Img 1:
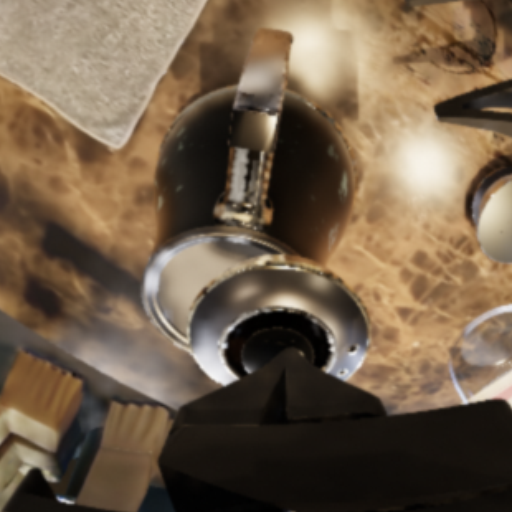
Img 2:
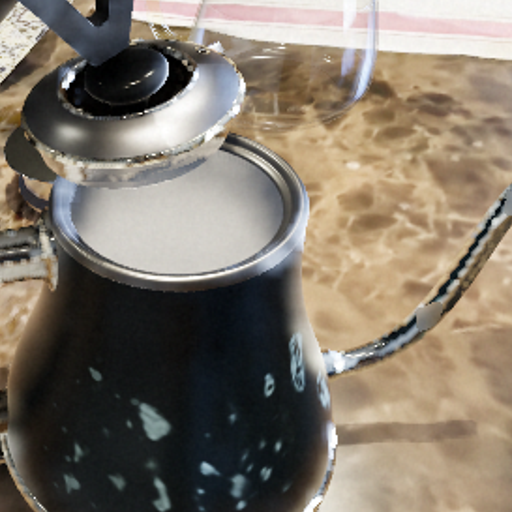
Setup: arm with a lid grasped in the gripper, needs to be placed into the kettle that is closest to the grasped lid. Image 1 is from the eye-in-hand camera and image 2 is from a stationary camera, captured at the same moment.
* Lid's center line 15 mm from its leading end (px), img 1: (278, 342)
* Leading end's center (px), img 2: (131, 130)
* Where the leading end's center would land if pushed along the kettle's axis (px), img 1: (280, 301)
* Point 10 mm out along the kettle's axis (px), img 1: (225, 324)
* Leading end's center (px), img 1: (279, 320)
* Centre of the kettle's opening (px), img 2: (173, 193)
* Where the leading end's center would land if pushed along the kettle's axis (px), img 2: (131, 159)
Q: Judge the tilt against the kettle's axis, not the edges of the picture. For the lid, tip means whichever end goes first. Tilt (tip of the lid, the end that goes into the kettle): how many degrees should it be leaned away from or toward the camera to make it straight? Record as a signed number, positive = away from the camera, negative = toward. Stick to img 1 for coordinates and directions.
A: -6°
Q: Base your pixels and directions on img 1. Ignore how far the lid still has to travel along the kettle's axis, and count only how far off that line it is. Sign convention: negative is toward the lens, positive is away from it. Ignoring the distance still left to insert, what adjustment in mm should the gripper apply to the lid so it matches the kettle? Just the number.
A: 10
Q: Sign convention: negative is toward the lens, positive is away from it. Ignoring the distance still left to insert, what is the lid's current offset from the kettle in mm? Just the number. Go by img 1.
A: -10
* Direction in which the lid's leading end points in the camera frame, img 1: [0.07, -0.50, 0.86]
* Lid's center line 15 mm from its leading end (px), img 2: (127, 96)
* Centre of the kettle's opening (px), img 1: (228, 309)
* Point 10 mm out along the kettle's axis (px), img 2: (174, 170)
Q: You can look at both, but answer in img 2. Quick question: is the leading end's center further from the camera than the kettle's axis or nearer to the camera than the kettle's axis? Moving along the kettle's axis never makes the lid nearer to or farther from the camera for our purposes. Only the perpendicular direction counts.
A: Further
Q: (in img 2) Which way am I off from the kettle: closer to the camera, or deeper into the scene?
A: Deeper into the scene.
